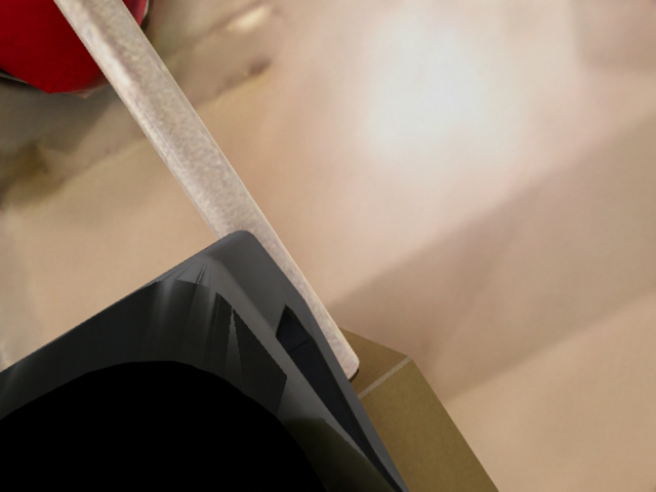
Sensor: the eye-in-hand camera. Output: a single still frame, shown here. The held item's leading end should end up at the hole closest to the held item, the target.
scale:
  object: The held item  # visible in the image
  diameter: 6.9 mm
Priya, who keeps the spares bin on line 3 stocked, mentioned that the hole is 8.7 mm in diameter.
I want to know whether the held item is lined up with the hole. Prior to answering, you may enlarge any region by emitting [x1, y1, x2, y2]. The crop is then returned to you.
[250, 320, 410, 480]
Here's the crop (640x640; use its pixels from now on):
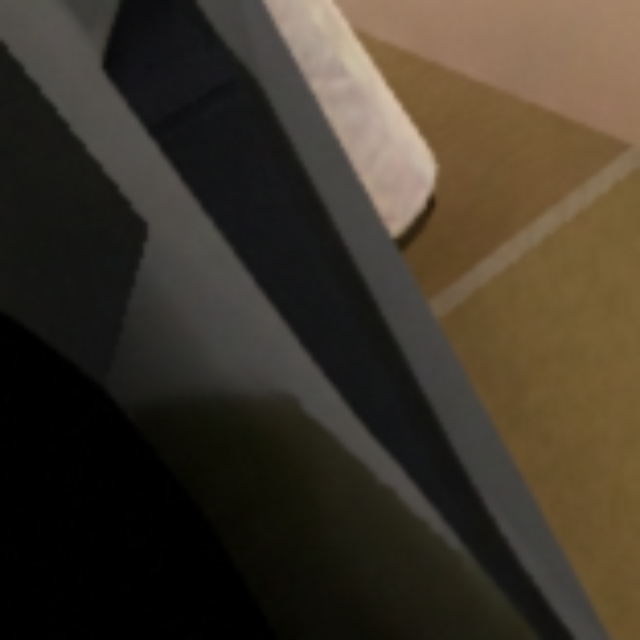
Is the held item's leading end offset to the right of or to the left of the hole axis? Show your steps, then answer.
Leading end at x=361, y=223, hole at x=334, y=259
Gap along the axis ≈ 1.5 mm
Pushed straight in, it lands at x=384, y=258
Its miss has a component of 42.4 px right
Scale that way ≈ 28.3 px/mm
Offset = 42.4 / 28.3 = 1.5 mm
Answer: Right
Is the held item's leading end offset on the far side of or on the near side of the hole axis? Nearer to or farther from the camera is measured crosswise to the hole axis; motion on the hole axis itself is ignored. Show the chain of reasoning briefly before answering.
Leading end at x=361, y=223, hole at x=334, y=259
Gap along the axis ≈ 1.5 mm
Pushed straight in, it lands at x=384, y=258
Its miss has a component of 27.3 px to the near side
Scale that way ≈ 8.84 px/mm
Offset = 27.3 / 8.84 = 3.1 mm
Answer: Near side
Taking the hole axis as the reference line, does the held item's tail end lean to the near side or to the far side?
Near side
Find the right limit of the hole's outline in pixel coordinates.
x=433, y=190
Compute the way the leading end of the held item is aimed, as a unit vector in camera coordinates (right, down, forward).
[0.53, 0.82, 0.23]
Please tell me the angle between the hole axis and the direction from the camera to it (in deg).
72
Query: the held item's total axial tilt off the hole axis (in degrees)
5
